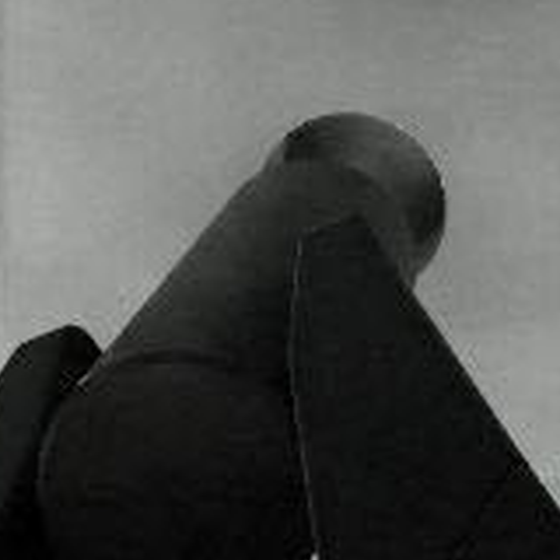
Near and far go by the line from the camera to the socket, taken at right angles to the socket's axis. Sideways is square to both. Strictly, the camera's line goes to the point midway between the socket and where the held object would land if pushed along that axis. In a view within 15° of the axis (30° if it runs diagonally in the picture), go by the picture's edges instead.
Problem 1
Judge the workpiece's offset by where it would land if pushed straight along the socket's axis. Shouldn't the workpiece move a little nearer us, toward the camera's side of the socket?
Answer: No
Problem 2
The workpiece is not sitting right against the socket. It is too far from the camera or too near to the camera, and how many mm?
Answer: Too near to the camera, by 2.3 mm.
